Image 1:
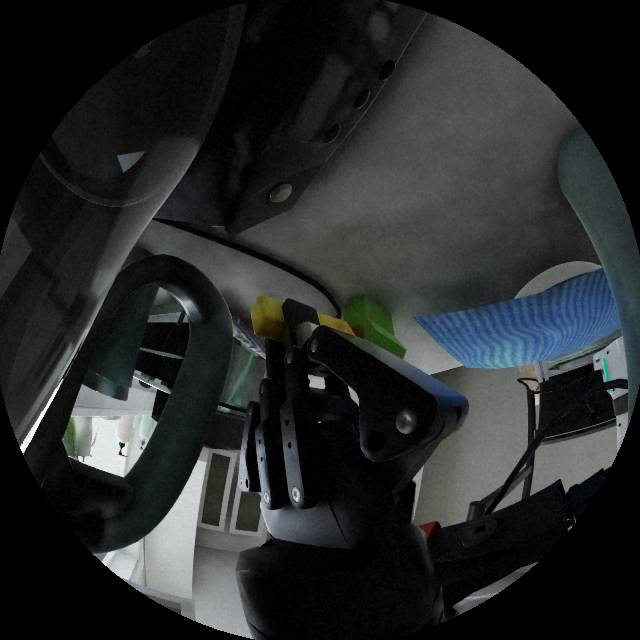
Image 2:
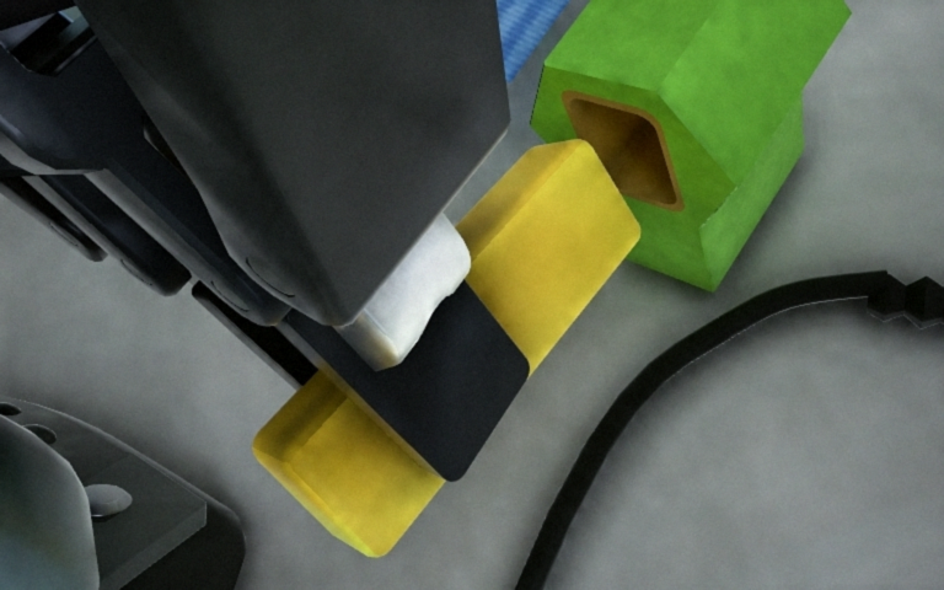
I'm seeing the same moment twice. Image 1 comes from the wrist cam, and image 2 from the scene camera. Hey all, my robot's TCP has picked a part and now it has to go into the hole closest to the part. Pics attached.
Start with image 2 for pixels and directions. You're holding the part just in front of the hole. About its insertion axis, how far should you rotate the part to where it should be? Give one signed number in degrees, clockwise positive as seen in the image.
+25°
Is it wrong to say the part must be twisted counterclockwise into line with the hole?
Yes
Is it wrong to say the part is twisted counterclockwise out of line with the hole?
No
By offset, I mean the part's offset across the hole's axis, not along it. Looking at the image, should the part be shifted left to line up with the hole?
No
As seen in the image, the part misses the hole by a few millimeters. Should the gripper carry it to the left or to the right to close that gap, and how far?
To the right, 1.5 mm
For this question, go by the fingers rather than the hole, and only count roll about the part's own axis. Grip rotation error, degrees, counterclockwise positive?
+8°
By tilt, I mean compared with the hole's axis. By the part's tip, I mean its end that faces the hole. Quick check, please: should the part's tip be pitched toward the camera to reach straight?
Yes
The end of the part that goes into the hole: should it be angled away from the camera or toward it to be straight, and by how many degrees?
Toward the camera, 11°
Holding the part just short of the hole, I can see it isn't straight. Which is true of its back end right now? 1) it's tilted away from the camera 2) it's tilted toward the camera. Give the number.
2
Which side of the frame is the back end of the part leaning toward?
Left
